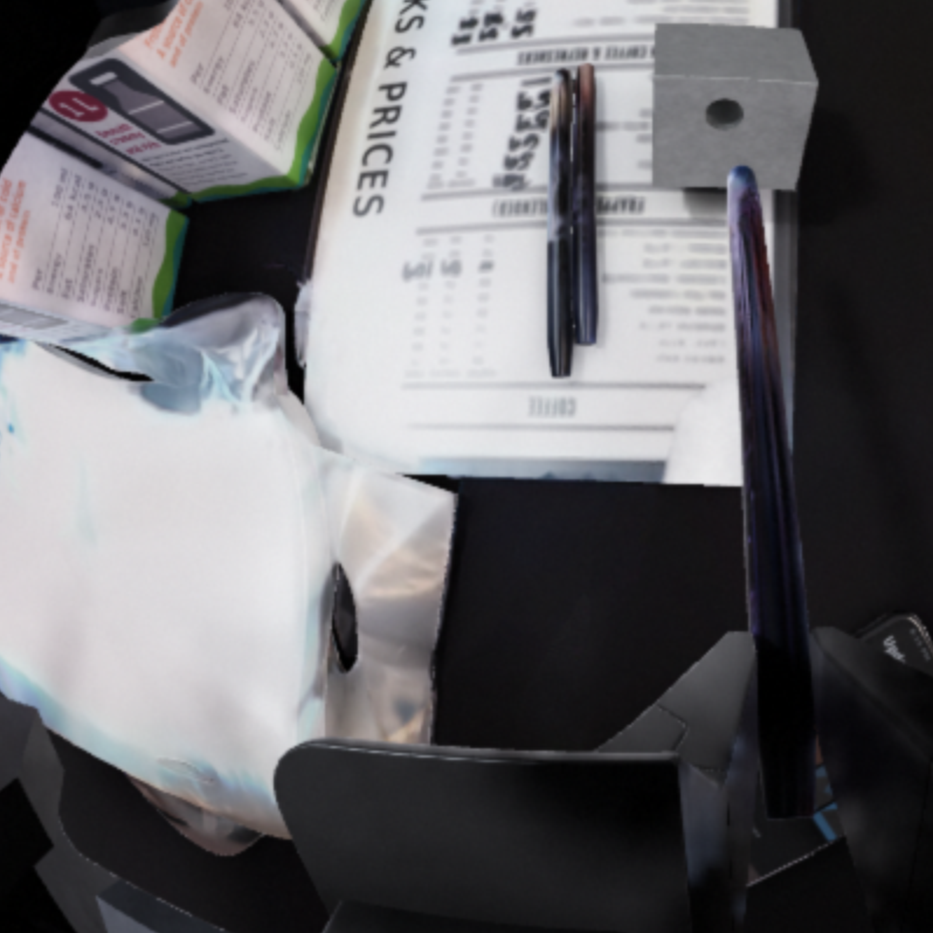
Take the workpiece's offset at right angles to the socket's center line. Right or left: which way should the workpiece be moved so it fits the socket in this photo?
left

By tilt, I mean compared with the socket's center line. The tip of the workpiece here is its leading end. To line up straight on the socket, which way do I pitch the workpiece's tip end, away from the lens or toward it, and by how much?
Toward the lens, 6°

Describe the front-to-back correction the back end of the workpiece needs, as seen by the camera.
Leaning away from the camera

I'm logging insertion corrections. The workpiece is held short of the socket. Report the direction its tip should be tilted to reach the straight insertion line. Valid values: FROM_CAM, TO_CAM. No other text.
TO_CAM
